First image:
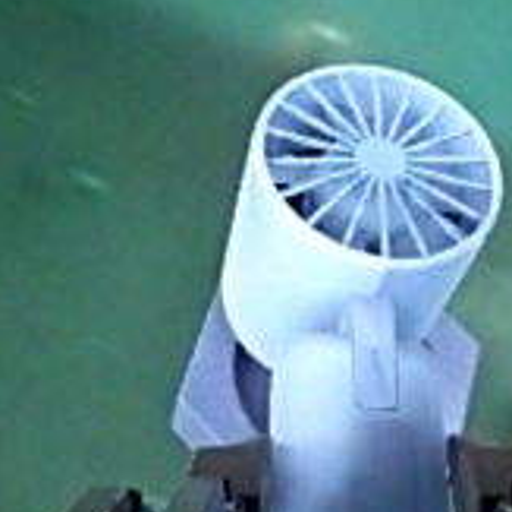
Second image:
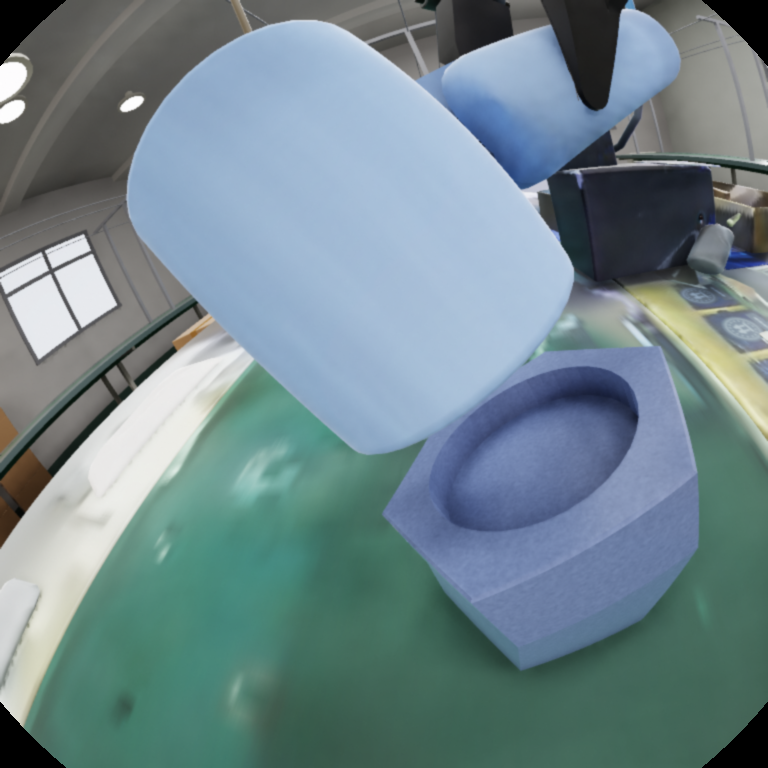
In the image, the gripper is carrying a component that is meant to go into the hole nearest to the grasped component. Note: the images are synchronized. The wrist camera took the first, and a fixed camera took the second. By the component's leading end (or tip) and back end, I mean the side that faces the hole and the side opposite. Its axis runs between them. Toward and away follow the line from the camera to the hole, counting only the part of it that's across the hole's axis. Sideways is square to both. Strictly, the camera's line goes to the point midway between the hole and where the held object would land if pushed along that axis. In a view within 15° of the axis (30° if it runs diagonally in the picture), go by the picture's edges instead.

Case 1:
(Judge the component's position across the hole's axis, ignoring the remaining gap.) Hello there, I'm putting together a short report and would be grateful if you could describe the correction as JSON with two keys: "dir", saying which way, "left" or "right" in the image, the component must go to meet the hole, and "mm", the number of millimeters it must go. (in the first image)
{"dir": "right", "mm": 11}

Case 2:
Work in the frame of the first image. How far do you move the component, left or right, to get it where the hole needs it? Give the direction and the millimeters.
11 mm right

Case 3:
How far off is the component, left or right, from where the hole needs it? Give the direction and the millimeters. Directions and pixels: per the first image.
11 mm left

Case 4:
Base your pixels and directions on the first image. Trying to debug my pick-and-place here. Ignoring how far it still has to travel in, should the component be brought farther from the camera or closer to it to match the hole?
Closer

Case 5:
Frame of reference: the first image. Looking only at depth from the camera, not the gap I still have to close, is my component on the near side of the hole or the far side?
It's on the far side.

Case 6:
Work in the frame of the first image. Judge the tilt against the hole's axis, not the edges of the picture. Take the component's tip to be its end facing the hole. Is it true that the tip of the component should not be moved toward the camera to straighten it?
Yes
